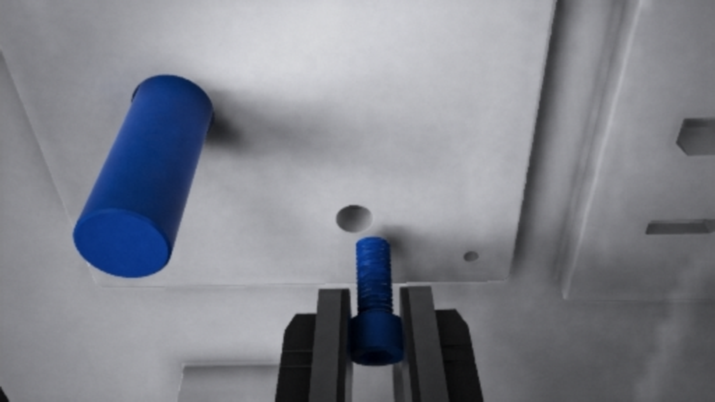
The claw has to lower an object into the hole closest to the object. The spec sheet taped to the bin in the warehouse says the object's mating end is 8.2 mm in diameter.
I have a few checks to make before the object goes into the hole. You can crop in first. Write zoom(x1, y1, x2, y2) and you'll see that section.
zoom(270, 160, 460, 350)
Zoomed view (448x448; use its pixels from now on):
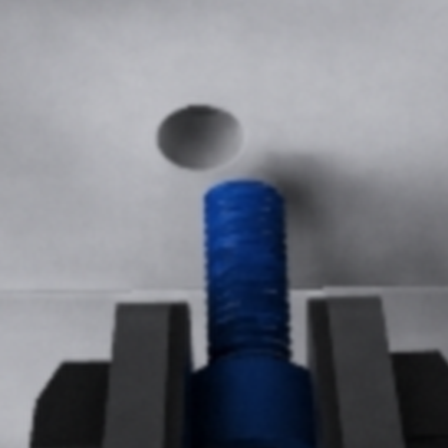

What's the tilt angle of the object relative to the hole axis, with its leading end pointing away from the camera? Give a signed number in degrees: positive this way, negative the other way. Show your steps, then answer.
If it were straight, the object would be seen about 44° from end-on
It's seen about 61° from end-on
Its rear end leans 61 - 44 = 17° away from the camera, so its leading end points toward the camera
=> -17

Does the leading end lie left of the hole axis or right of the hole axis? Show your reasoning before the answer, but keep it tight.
Leading end at x=244, y=198, hole at x=201, y=139
Gap along the axis ≈ 4.4 mm
Pushed straight in, it lands at x=243, y=168
Its miss has a component of 42.0 px right
Scale that way ≈ 9.65 px/mm
Offset = 42.0 / 9.65 = 4.4 mm
=> right

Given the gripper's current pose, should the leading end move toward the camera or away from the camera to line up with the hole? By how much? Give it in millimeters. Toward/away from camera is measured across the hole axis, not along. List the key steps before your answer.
Leading end at x=244, y=198, hole at x=201, y=139
Gap along the axis ≈ 4.4 mm
Pushed straight in, it lands at x=243, y=168
Its miss has a component of 29.6 px away from the camera
Scale that way ≈ 7.1 px/mm
Offset = 29.6 / 7.1 = 4.2 mm
=> toward, 4.2 mm
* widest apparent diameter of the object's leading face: 82 px
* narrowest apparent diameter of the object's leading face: 40 px
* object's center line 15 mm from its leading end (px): x=248, y=332
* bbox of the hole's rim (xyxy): [158, 106, 244, 170]
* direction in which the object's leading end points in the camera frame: [-0.02, -0.84, 0.55]
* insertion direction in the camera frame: [0.00, -0.65, 0.76]
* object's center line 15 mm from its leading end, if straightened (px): x=246, y=308
